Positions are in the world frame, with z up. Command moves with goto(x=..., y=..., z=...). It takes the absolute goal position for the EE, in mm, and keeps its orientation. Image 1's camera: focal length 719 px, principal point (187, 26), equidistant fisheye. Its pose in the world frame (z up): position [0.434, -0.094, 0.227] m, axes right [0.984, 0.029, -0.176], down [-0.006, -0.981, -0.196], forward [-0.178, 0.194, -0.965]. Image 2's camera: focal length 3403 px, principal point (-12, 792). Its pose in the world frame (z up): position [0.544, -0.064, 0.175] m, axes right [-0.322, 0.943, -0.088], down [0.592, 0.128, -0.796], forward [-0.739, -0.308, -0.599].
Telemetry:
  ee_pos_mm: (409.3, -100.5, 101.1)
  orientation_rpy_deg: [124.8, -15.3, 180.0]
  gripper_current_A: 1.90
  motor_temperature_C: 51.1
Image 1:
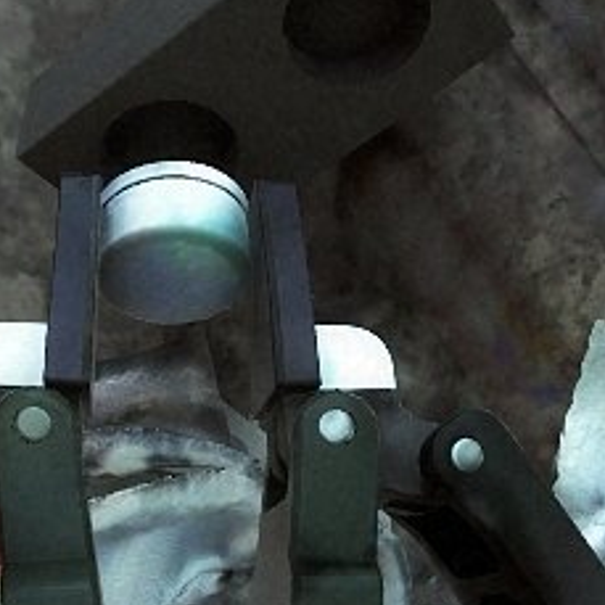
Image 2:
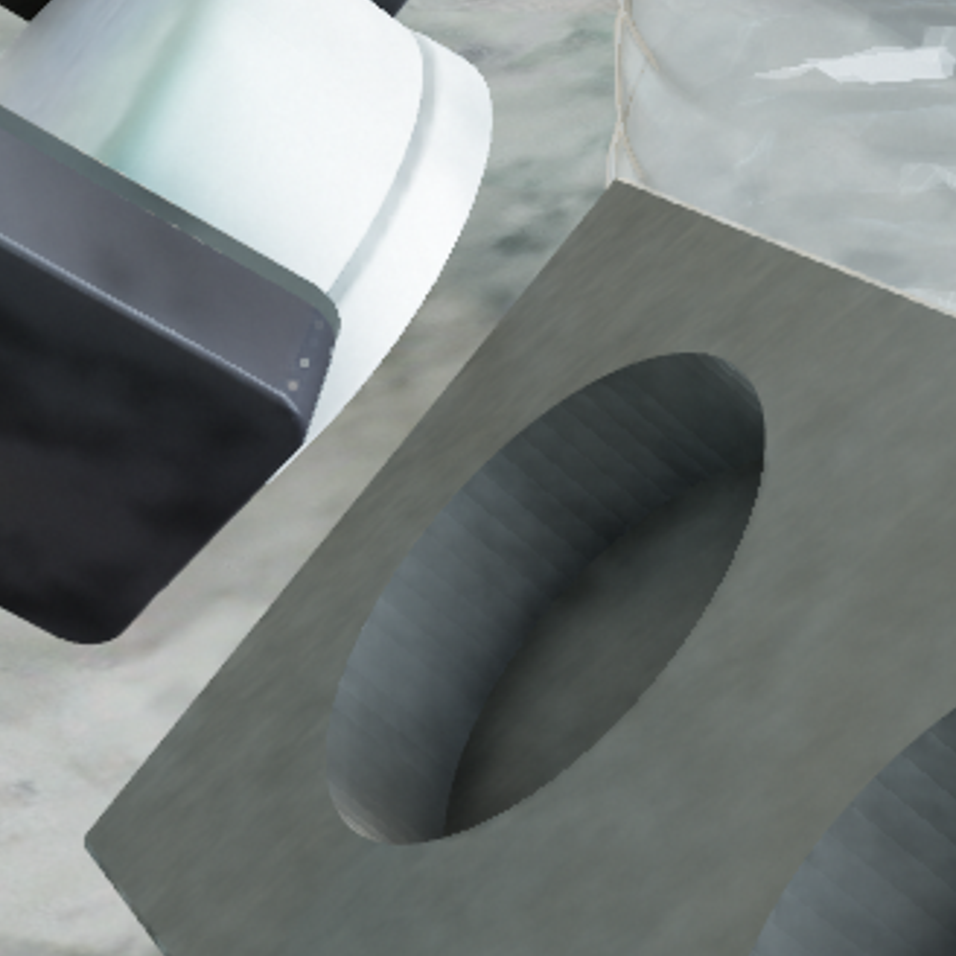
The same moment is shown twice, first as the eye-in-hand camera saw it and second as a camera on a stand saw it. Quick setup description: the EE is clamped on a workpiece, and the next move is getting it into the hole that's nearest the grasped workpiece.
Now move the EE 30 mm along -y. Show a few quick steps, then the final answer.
Now at (409.3, -100.5, 101.1)
Move by (0.0, -30.0, 0.0)
x: 409.3 + 0.0 = 409.3
y: -100.5 - 30.0 = -130.5
z: 101.1 + 0.0 = 101.1
So: goto(x=409.3, y=-130.5, z=101.1)
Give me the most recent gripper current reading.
1.90 A
